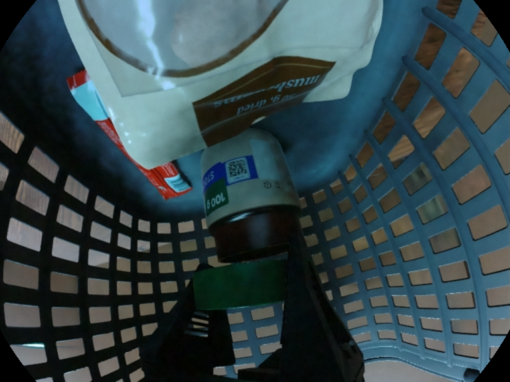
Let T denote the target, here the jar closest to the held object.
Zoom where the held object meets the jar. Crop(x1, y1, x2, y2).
crop(70, 122, 330, 382)
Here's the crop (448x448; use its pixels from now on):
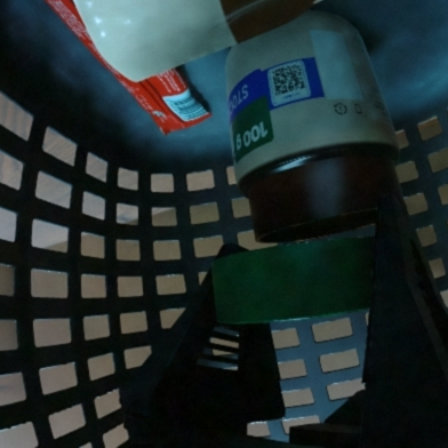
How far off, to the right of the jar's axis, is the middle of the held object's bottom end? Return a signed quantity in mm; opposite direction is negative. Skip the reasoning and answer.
-11.4
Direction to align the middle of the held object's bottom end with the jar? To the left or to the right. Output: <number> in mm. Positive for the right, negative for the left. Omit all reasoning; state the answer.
11.4
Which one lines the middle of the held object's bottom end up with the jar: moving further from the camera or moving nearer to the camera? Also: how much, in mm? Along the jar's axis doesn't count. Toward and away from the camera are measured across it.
Unclear from this view: probably between 1.0 mm further and 16.0 mm further. I'd look again from closer, or from another side.
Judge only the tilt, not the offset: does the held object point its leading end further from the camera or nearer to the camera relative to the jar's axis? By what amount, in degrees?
further, 6 degrees
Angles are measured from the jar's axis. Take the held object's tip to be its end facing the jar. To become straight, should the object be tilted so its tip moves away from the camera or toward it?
It should be tilted so its tip moves toward the camera.
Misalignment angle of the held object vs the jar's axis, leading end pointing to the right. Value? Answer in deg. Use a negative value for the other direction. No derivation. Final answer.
4
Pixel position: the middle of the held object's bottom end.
[306, 258]
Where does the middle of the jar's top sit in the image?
[331, 227]
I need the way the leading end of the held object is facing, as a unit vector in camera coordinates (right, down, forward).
[-0.14, -0.85, 0.51]
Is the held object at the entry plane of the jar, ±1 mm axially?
no
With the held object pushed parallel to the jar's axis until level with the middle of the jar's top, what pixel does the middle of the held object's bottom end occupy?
[301, 231]
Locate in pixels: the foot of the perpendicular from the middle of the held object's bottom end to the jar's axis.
[337, 253]
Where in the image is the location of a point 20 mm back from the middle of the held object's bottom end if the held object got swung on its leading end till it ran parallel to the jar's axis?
[318, 312]
